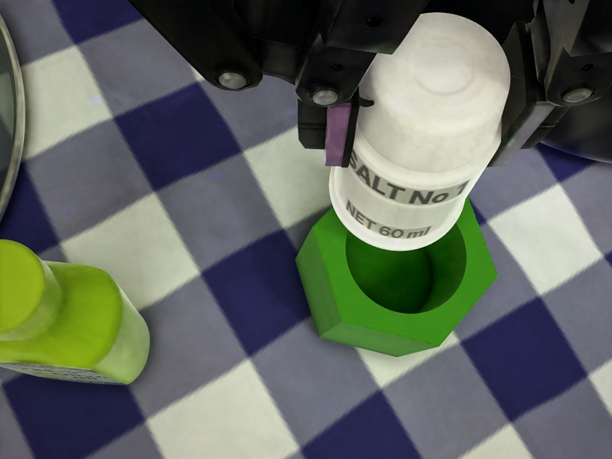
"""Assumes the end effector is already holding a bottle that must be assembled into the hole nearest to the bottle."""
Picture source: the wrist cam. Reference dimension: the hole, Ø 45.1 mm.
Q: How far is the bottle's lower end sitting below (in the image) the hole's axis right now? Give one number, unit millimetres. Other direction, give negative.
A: -15.6
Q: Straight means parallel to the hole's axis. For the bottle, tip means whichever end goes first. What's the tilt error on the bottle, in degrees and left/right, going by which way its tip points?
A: 8° right
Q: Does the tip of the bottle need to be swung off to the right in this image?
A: No.
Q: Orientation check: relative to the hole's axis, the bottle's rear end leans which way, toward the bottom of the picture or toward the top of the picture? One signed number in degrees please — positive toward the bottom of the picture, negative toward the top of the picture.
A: -2
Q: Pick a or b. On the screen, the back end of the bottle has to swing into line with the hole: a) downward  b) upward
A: a
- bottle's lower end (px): (396,186)
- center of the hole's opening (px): (406,251)
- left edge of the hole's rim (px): (345,249)
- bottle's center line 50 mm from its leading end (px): (425,110)
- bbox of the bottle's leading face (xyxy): [329, 125, 464, 251]
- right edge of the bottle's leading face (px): (464,185)
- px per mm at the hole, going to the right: 2.7
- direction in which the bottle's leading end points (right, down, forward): [0.00, 0.30, 0.95]
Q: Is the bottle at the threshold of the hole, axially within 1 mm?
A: no
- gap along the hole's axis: 24.4 mm
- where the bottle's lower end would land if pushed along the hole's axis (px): (377,208)
